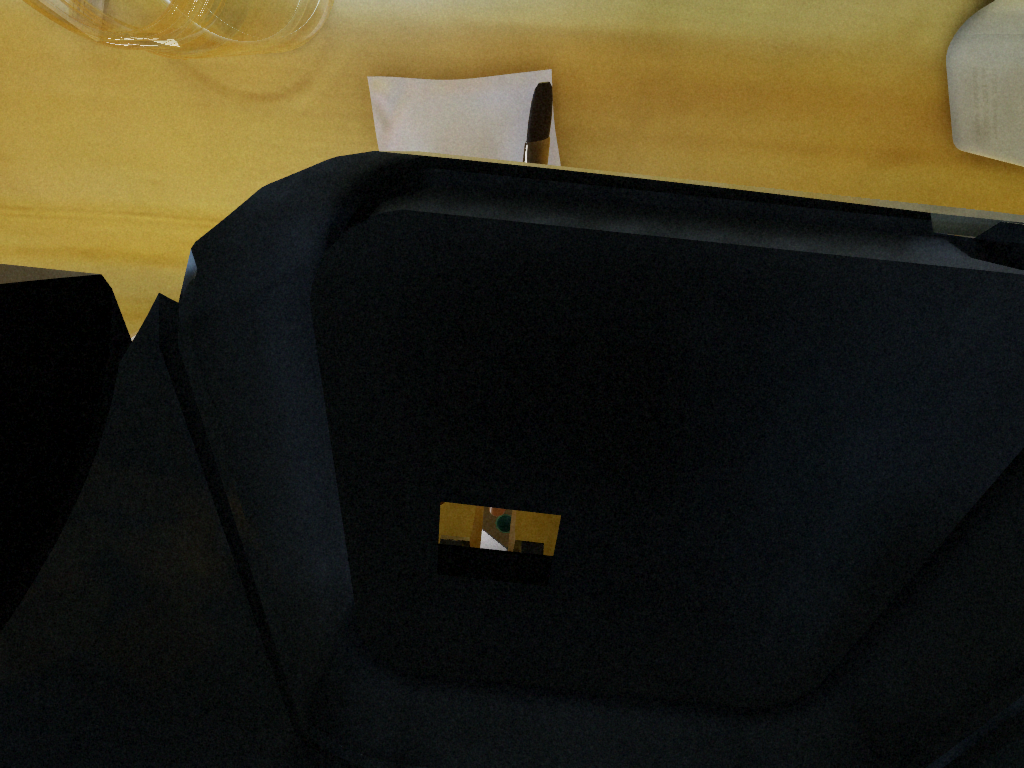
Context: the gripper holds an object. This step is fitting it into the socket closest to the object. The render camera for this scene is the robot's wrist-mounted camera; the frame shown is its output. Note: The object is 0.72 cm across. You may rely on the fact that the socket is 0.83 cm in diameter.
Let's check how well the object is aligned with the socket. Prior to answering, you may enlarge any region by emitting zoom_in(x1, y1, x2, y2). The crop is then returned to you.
zoom_in(450, 490, 550, 590)
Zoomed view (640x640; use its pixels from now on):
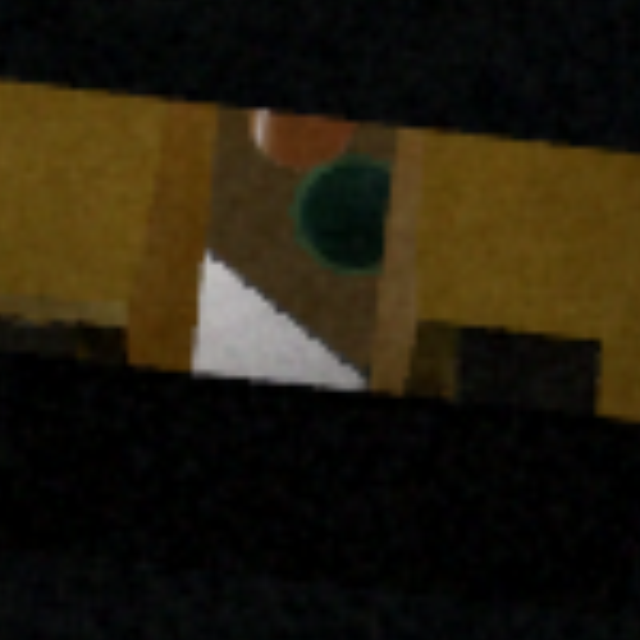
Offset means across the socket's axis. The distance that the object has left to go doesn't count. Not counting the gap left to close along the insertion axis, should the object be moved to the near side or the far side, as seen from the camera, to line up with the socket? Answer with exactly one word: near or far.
far
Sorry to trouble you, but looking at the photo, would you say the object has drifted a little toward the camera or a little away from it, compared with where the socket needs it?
toward
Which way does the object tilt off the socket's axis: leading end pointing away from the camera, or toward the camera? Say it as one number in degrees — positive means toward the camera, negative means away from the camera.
-6.5
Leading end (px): [300, 131]
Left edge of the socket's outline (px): [300, 207]
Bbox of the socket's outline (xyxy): [300, 163, 416, 268]
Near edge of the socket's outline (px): [352, 268]
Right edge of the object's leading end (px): [350, 138]
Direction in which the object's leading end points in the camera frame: [-0.08, 0.68, 0.73]
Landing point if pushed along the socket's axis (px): [288, 242]
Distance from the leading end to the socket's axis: 5.5 mm
